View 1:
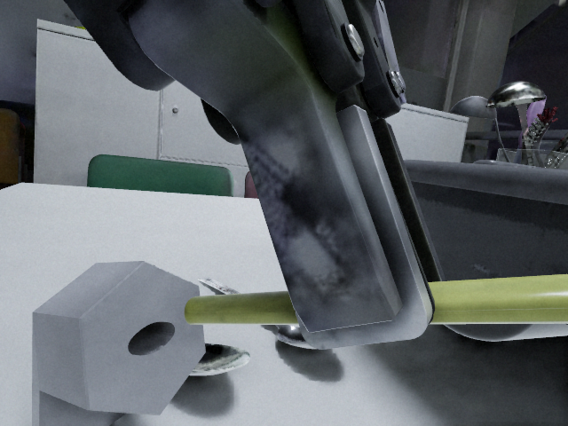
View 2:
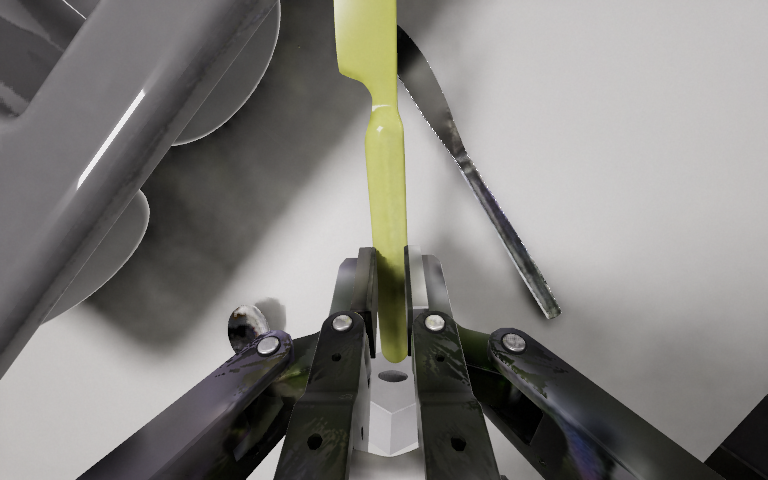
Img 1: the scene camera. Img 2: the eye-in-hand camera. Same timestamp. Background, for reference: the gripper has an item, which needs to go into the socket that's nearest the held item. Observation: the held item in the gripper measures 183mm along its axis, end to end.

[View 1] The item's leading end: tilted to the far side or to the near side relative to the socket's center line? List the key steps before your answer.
Leading end at [194, 309]
50 mm back along its center line: [390, 303]
If it were straight, that would be at [387, 324]
The difference has a component of 4.8 px to the far side
At about 1.99 px/mm, that's 4.8 / 1.99 = 2.4 mm
Its rear end leans asin(2.4 / 50) = 3° that way, so its leading end points to the near side
Final answer: Near side
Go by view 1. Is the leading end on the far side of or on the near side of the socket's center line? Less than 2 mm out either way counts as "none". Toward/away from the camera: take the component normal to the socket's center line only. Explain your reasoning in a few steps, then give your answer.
View 1: leading end at [194, 309], socket at [152, 338]
View 2: leading end at [395, 358], socket at [392, 376]
Let g be the gap along the axis, d the offset away from view 1's camera, and s the offset downward in view 1
s ≈ -8.4 mm
In view 1 it looks 8.2 mm out along the axis: 0.6 g + 0.8 d + 0.05 s = 8.2
In view 2 it looks 0.8 mm across the axis (right is positive): -0.93 d + 0.37 s = 0.8
Solving: g = 20.0 mm, d = -4.2 mm
Final answer: Near side
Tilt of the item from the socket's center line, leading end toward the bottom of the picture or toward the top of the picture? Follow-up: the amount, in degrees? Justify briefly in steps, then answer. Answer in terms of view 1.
Leading end at [194, 309]
50 mm back along its center line: [390, 303]
If it were straight, that would be at [387, 324]
The difference has a component of 22.4 px toward the top of the picture
At about 5.71 px/mm, that's 22.4 / 5.71 = 3.9 mm
Its rear end leans asin(3.9 / 50) = 4° that way, so its leading end points toward the bottom of the picture
Final answer: Down, 4 degrees
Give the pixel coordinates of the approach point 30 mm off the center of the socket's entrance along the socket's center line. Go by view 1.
[229, 350]
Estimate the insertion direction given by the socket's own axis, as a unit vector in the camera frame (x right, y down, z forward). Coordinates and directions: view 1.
[-0.82, 0.10, 0.56]
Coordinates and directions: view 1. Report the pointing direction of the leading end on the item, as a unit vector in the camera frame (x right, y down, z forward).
[-0.85, 0.16, 0.50]
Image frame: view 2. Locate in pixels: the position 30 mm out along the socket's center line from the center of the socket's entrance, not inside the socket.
[395, 328]
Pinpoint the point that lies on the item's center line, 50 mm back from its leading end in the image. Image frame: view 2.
[390, 264]
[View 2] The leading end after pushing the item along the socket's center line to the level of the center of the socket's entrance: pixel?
[393, 390]
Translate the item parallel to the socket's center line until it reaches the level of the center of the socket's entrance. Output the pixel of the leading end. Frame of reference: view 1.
[147, 306]
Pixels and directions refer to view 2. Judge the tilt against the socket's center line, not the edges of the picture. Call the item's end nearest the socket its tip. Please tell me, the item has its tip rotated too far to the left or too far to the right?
Too far to the right.
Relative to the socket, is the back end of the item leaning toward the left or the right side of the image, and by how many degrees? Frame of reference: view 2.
Toward the left side, 4 degrees
